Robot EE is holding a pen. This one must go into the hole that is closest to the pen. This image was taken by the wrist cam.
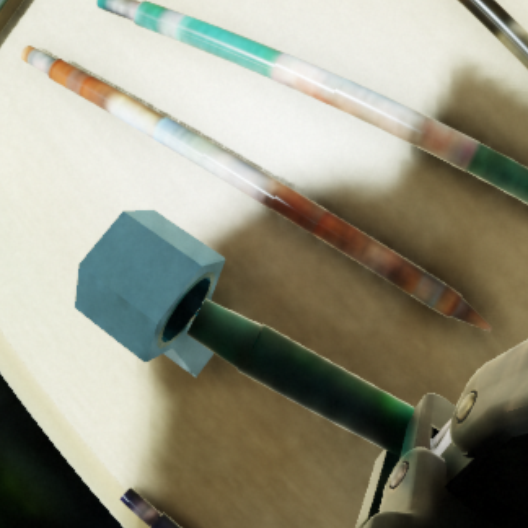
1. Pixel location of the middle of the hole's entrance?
(186, 310)
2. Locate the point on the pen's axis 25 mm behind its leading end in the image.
(294, 371)
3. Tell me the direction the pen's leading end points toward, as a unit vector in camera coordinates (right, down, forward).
[-0.87, -0.50, -0.02]
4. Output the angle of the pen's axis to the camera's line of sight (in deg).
89.7
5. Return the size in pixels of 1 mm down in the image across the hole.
4.6
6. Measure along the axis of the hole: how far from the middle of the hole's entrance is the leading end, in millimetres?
2 mm
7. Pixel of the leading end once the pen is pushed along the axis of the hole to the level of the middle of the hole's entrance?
(188, 311)
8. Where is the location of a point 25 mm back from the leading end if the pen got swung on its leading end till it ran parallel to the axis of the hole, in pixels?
(289, 382)
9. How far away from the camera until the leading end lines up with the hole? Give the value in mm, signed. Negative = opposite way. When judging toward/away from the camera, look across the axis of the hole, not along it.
-2
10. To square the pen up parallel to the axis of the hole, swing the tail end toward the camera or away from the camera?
Toward
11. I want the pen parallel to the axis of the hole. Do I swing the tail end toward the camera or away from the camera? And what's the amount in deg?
12.6° toward
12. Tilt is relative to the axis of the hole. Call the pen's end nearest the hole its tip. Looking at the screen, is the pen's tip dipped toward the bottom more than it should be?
Yes
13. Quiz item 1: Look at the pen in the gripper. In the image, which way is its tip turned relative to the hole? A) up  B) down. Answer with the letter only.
B
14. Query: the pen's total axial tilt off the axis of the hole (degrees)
13.8
